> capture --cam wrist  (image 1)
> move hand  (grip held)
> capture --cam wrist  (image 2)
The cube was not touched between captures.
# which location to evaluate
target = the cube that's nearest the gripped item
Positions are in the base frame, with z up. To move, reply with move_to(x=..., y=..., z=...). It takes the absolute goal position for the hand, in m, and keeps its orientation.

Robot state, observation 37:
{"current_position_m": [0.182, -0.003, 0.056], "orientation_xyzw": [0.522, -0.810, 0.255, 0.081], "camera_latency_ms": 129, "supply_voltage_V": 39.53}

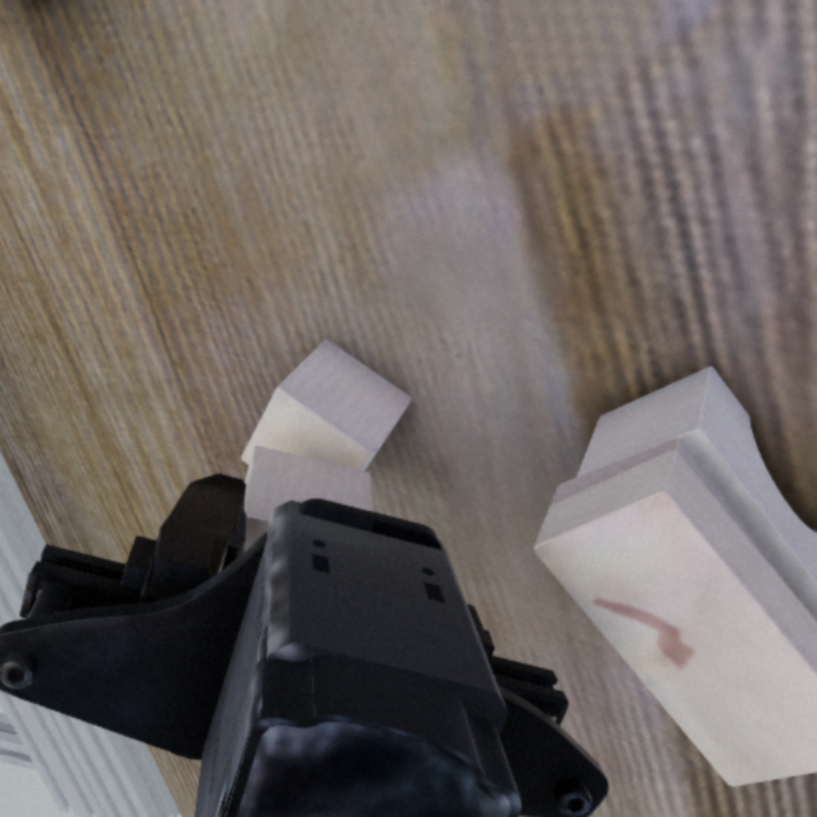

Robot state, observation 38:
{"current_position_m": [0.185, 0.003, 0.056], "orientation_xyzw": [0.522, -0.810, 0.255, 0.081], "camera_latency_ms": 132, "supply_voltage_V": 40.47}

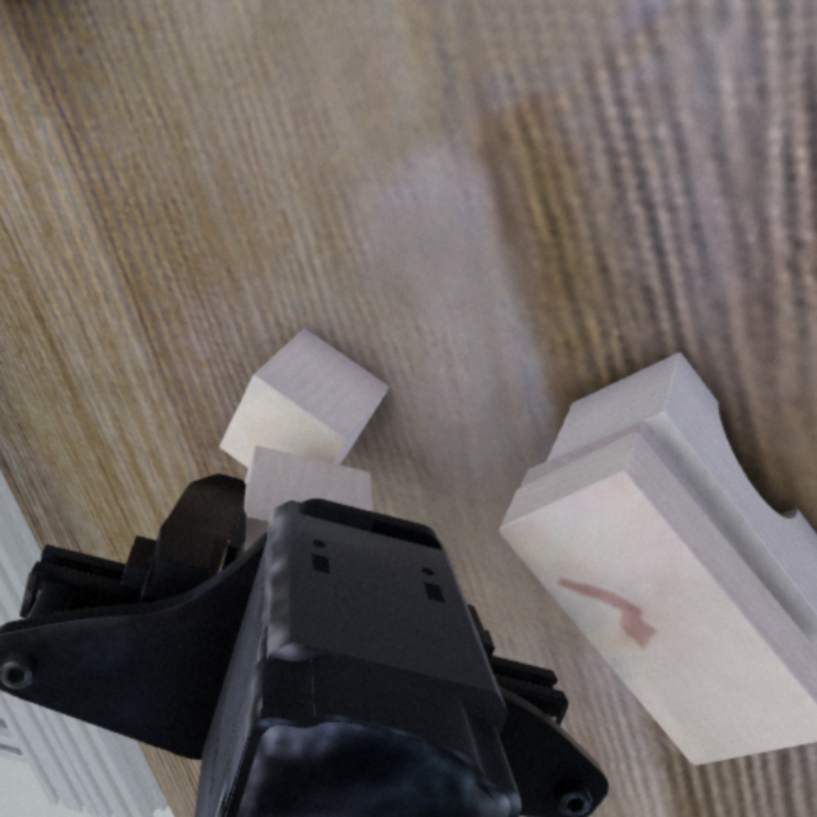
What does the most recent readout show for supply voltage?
40.47 V
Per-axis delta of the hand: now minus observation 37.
[0.003, 0.006, 0.000]
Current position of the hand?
[0.185, 0.003, 0.056]
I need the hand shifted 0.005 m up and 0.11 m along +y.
move_to(x=0.185, y=0.113, z=0.061)
